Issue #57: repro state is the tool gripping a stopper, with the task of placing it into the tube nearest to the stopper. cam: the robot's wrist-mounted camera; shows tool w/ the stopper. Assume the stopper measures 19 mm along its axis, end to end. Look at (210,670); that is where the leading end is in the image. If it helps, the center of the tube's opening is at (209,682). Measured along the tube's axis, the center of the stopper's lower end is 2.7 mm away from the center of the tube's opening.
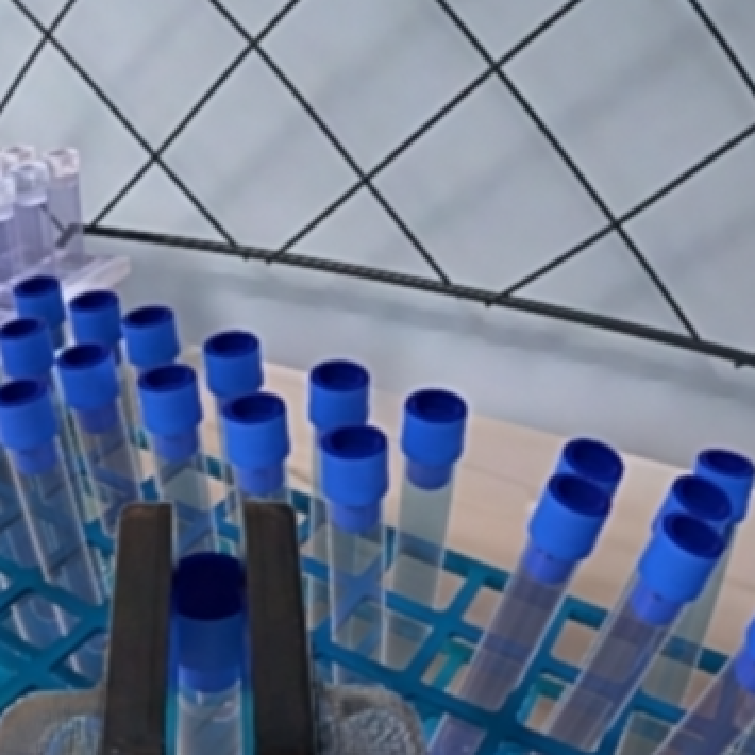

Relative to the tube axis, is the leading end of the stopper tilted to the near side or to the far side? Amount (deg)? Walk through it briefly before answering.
If it were straight, the stopper would be seen about 42° from end-on
It's seen about 38° from end-on
Its rear end leans 42 - 38 = 4° to the near side, so its leading end points to the far side
So: Far side, 4°
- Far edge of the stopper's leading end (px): (209,645)
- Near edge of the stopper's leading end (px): (211,697)
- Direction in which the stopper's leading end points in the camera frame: [0.02, 0.81, 0.58]
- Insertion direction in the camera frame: [0.03, 0.84, 0.54]
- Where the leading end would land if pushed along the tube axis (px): (210,682)
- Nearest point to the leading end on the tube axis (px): (209,670)
